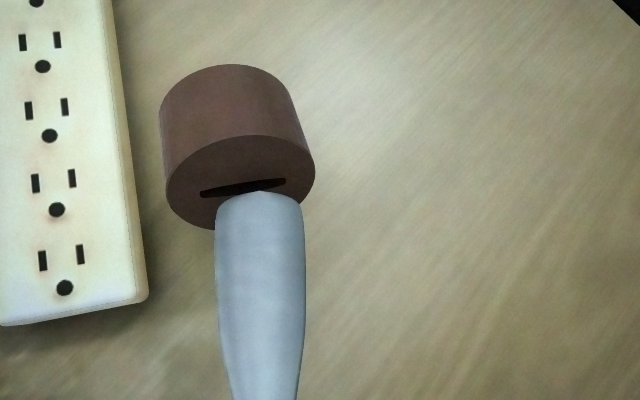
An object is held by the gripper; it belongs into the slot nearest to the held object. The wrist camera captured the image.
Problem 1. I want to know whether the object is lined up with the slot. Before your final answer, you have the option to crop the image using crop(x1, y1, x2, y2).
crop(110, 40, 470, 400)
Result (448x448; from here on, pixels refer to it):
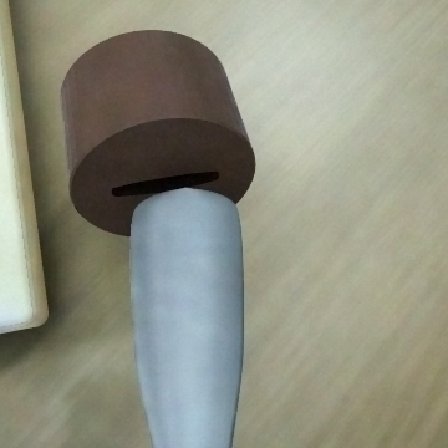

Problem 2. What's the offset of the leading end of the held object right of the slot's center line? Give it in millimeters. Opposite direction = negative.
4

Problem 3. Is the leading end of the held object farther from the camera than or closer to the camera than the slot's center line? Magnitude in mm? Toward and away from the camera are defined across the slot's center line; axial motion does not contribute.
10 mm closer

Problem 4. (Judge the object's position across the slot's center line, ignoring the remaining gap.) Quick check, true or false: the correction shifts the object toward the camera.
False

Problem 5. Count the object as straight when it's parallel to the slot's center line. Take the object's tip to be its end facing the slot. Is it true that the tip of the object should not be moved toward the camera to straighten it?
No

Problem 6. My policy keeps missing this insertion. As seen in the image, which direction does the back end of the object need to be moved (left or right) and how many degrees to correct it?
Right, 10 degrees
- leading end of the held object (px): (186,189)
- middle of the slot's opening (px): (166,184)
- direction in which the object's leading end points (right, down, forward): [-0.09, -0.79, 0.61]
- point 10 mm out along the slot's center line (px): (174,217)
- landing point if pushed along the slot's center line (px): (177,154)
